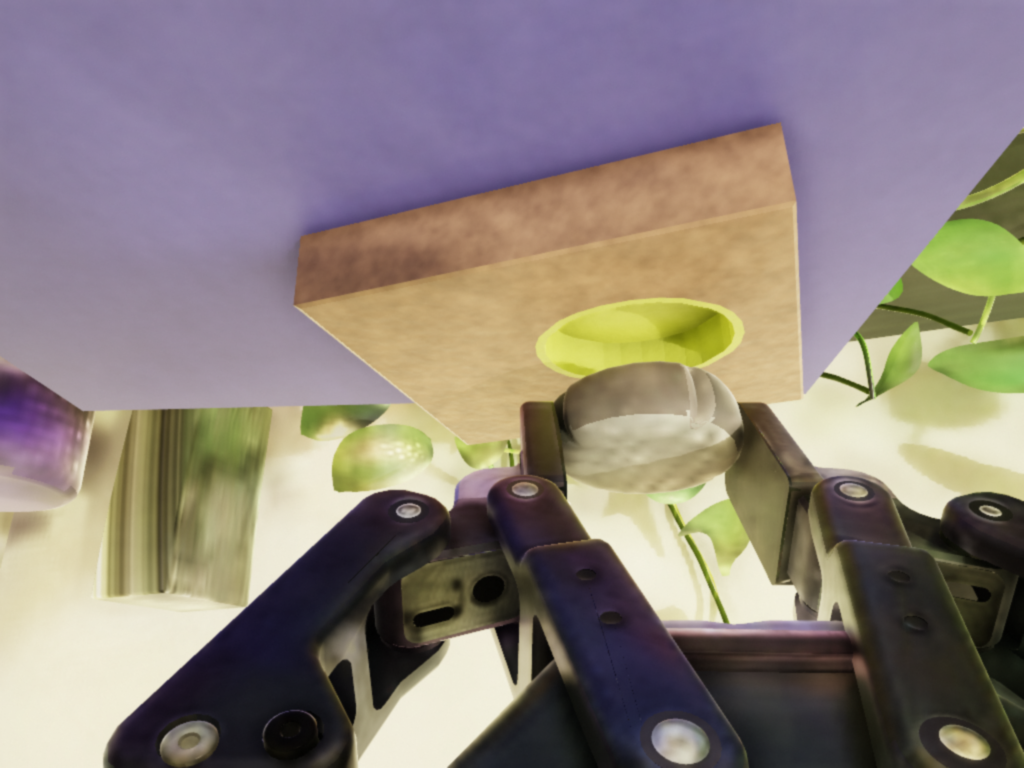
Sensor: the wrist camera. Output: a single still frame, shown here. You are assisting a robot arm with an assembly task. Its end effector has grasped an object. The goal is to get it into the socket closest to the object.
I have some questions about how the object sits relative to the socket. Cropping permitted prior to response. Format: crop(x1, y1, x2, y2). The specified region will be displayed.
crop(450, 240, 860, 650)
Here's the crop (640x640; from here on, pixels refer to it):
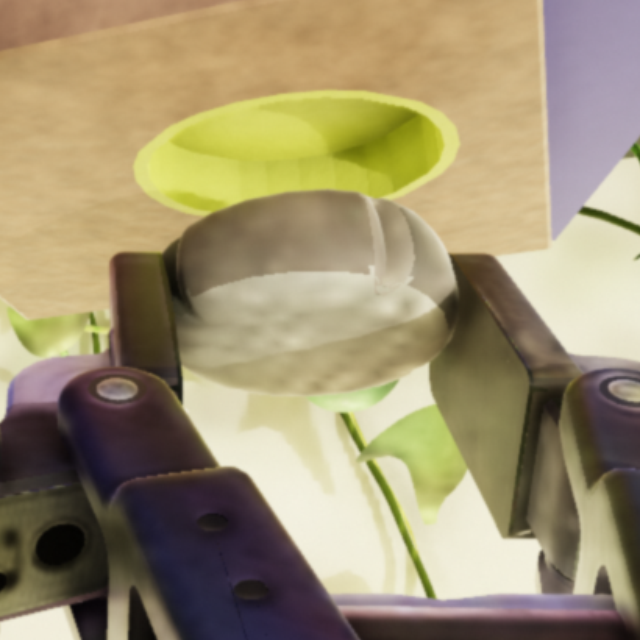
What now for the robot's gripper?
Swing the object's tail end 12° away from the camera, pivoting on its leading end. Shift the object 1.0 mm right. Then push it straight in.
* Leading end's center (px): (294, 251)
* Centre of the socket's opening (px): (293, 162)
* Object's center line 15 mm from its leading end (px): (305, 345)
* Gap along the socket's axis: 13.7 mm
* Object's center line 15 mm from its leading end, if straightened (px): (304, 354)
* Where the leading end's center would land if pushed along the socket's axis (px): (287, 163)
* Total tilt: 12°
